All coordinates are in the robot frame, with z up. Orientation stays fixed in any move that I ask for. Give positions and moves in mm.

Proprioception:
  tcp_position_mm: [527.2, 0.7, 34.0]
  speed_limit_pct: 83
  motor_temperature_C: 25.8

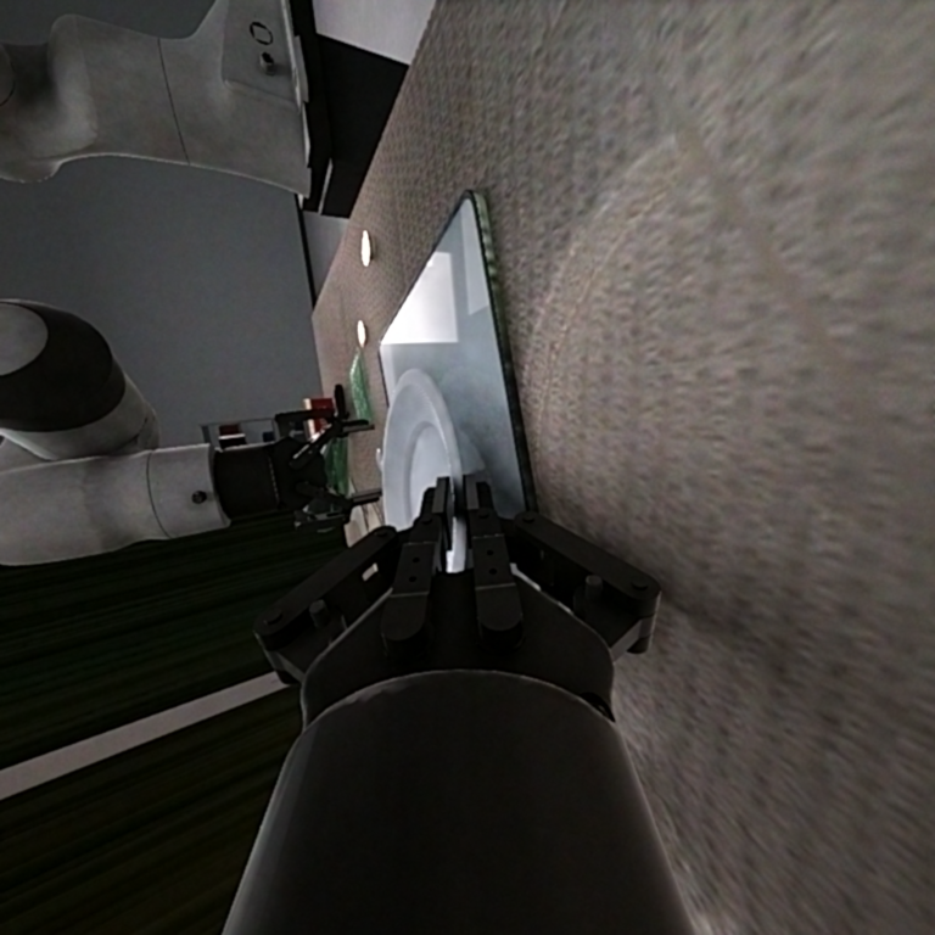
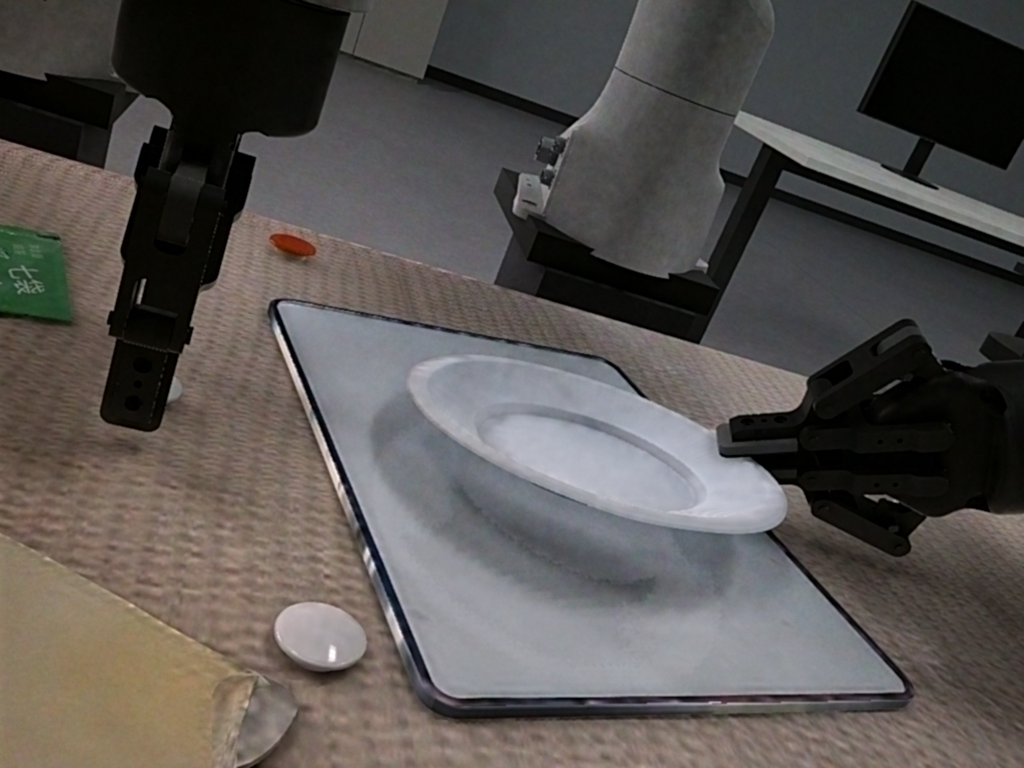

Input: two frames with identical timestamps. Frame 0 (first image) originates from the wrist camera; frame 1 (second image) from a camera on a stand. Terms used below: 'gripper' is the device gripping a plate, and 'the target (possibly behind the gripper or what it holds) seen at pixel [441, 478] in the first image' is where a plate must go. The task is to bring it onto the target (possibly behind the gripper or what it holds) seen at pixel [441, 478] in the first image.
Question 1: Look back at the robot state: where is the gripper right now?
[527.2, 0.7, 34.0]
